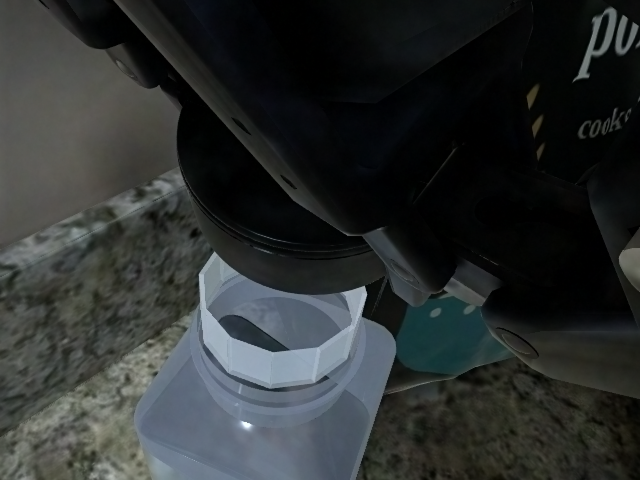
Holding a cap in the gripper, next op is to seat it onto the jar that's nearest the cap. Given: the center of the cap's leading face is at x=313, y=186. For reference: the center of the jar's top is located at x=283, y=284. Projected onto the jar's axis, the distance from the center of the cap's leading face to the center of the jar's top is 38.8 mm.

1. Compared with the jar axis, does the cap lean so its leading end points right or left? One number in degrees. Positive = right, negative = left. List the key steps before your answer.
Leading end at x=313, y=186
10 mm back along its center line: x=314, y=158
If it were straight, that would be at x=317, y=149
The difference has a component of 2.7 px left
At about 4.81 px/mm, that's 2.7 / 4.81 = 0.6 mm
Its back end leans asin(0.6 / 10) = 3° that way, so its leading end points right
Answer: 3
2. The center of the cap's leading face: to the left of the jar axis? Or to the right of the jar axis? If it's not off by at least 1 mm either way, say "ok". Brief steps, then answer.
Leading end at x=313, y=186, jar at x=283, y=284
Gap along the axis ≈ 38.8 mm
Pushed straight on, it lands at x=300, y=294
Its miss has a component of 18.1 px right
Scale that way ≈ 3.61 px/mm
Offset = 18.1 / 3.61 = 5.0 mm
Answer: Right
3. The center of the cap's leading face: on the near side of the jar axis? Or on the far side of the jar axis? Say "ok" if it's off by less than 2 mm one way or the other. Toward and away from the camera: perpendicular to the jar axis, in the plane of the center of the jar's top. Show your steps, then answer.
Leading end at x=313, y=186, jar at x=283, y=284
Gap along the axis ≈ 38.8 mm
Pushed straight on, it lands at x=300, y=294
Its miss has a component of 8.6 px to the near side
Scale that way ≈ 2.81 px/mm
Offset = 8.6 / 2.81 = 3.1 mm
Answer: Near side
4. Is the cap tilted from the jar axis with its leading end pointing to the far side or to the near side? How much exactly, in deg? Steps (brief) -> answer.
If it were straight, the cap would be seen about 50° from end-on
It's seen about 34° from end-on
Its back end leans 50 - 34 = 16° to the near side, so its leading end points to the far side
Answer: 16 degrees to the far side
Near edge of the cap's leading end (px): x=305, y=296
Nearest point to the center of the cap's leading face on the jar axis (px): x=292, y=175
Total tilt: 17 degrees
